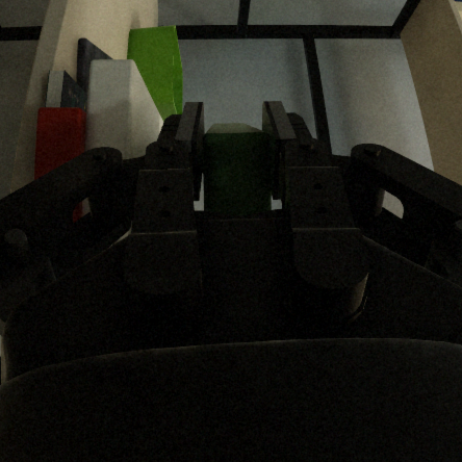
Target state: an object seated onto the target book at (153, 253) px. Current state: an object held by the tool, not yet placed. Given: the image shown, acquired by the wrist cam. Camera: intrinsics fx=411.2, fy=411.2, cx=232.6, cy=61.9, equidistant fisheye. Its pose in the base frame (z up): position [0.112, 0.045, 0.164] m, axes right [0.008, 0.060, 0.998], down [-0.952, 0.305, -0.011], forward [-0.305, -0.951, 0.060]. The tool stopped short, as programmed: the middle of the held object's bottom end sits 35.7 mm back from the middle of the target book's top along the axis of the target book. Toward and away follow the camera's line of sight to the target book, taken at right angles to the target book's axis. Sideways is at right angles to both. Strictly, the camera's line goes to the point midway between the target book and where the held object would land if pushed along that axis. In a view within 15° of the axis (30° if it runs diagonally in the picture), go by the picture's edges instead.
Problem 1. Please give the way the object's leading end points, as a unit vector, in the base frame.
[-0.01, -0.03, -1.00]
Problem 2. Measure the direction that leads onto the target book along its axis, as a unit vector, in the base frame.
[0.00, 0.00, -1.00]
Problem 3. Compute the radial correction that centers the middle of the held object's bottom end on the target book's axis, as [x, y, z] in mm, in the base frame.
[-6.8, -36.5, 0.0]
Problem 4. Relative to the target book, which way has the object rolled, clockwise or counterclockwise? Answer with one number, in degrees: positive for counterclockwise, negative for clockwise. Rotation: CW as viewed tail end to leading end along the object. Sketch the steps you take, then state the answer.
Across its leading end, its midline runs from [208, 126] to [216, 412]
Matched to the target book, that would run from [210, 130] to [216, 431]
So it's rolled about 14° counterclockwise
So: 14
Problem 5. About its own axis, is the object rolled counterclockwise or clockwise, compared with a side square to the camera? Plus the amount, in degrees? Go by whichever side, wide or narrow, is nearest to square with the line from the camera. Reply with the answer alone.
counterclockwise, 25 deg
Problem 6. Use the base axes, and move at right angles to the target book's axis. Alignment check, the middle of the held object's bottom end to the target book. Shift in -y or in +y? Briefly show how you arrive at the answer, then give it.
Move down in the image ≈ -22.0 mm, along [-0.68, 0.73, 0.00]
Move away from the camera ≈ 29.9 mm, along [-0.73, -0.68, 0.00]
y: -22.0 × 0.73 + 29.9 × -0.68 = -36.4 mm
So: -y
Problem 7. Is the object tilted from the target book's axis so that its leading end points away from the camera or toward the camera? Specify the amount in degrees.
away, 1 deg
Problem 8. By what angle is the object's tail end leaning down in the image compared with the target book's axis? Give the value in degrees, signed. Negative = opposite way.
1
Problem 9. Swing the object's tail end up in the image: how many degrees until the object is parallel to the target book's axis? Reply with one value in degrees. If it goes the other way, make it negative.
1
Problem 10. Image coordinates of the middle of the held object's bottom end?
[212, 290]
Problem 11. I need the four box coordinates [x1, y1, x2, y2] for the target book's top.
[134, 58, 170, 455]
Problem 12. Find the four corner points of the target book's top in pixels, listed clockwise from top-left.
[134, 58], [165, 123], [170, 362], [143, 455]
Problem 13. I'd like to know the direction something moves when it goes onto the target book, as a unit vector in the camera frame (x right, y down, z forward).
[-1.00, 0.01, -0.06]
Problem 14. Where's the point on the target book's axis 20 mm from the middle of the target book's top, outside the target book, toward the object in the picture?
[185, 254]
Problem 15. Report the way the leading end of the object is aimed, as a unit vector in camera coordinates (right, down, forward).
[-1.00, 0.01, -0.03]
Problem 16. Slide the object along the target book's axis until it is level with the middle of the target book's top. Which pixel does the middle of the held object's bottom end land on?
[145, 290]
